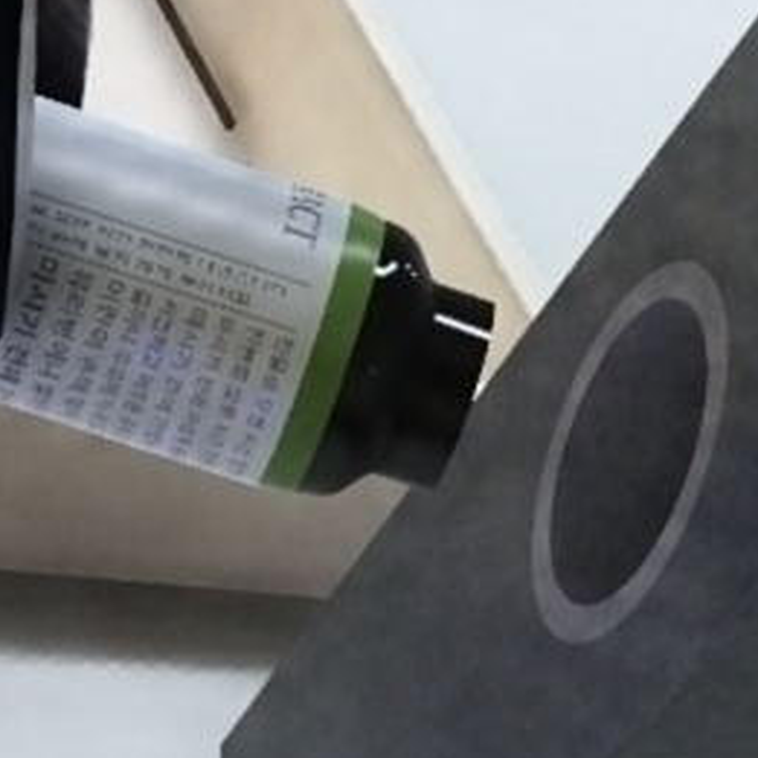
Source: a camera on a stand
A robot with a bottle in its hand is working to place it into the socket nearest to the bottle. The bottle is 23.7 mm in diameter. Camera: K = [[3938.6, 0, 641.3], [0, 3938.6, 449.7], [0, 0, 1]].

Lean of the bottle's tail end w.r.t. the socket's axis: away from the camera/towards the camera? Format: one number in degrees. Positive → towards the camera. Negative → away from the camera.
-13.7
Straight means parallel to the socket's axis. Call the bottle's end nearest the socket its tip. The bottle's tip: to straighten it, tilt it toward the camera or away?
Away, by 13.7°.
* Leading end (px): (461, 397)
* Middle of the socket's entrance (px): (626, 451)
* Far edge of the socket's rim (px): (568, 431)
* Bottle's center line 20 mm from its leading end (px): (222, 316)
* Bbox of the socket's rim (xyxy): [549, 298, 707, 605]
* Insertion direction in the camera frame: [0.87, 0.29, 0.39]
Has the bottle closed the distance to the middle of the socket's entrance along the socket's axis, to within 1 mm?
No
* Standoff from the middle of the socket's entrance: 15 mm
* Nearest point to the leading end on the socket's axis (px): (461, 395)
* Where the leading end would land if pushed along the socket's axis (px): (625, 452)
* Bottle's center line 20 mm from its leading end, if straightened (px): (232, 320)
